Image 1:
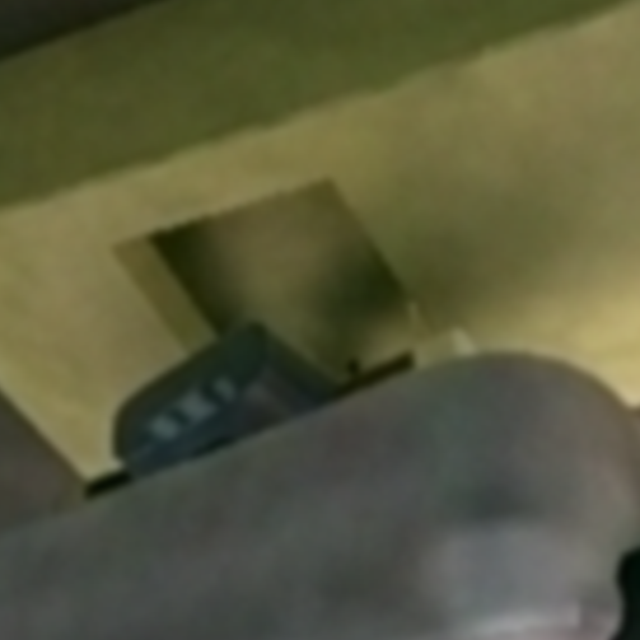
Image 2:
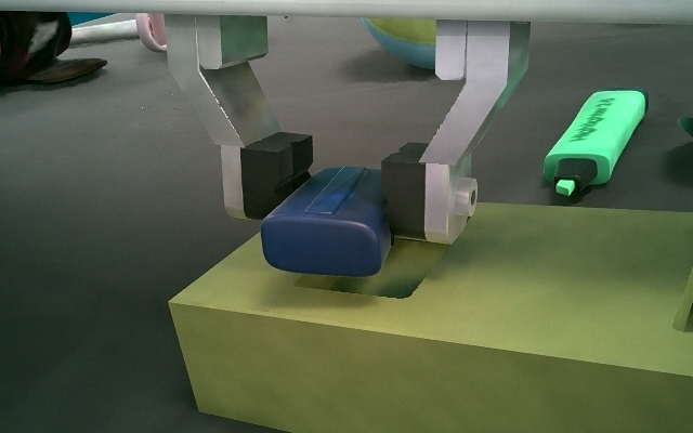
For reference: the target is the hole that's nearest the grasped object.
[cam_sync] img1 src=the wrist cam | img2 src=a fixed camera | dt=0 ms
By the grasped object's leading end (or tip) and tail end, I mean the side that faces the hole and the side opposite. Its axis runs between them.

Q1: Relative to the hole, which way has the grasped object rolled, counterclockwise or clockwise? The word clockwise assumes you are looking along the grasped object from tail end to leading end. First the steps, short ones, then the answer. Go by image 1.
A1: Across its leading end, its midline runs from (223, 476) to (371, 392)
Matched to the hole, that would run from (209, 463) to (384, 407)
So it's rolled about 15° counterclockwise
Final answer: Counterclockwise

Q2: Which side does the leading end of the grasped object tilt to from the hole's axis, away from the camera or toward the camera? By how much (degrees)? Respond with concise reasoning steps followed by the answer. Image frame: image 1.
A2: If it were straight, the grasped object would be seen about 55° from end-on
It's seen about 47° from end-on
Its tail end leans 55 - 47 = 8° toward the camera, so its leading end points away from the camera
Final answer: Away, 8 degrees

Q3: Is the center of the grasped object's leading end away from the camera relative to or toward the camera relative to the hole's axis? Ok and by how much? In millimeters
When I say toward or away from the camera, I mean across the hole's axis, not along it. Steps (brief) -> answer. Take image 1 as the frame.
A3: Image 1: leading end at (295, 436), hole at (297, 330)
Image 2: leading end at (343, 242), hole at (388, 249)
Let g be the gap along the axis, d the offset away from image 1's camera, and s the offset to the right in image 1
s ≈ 0.1 mm
In image 1 it looks 13.1 mm out along the axis: 0.76 g + 0.65 d = 13.1
In image 2 it looks 3.0 mm out along the axis: 0.91 g - 0.25 d - 0.34 s = 3.0
Solving: g = 6.7 mm, d = 12.3 mm
Final answer: Away, 12.3 mm

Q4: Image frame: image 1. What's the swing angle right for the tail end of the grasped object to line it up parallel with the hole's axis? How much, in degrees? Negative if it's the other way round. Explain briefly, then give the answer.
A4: Leading end at (295, 436)
10 mm back along its center line: (298, 499)
If it were straight, that would be at (293, 506)
The difference has a component of 5.1 px right
At about 8.73 px/mm, that's 5.1 / 8.73 = 0.6 mm
Its tail end leans asin(0.6 / 10) = 3° that way, so its leading end points left
Final answer: -3
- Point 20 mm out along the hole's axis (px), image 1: (293, 471)
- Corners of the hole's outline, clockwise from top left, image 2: (290, 285), (374, 210), (477, 216), (407, 299)
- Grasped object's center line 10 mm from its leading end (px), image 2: (342, 201)
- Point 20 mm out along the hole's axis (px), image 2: (376, 170)
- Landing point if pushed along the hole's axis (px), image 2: (348, 269)
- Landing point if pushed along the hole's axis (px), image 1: (296, 393)

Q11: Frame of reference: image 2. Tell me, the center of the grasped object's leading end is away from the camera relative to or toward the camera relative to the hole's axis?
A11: Toward

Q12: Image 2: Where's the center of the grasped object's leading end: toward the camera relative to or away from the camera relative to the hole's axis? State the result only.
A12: Toward
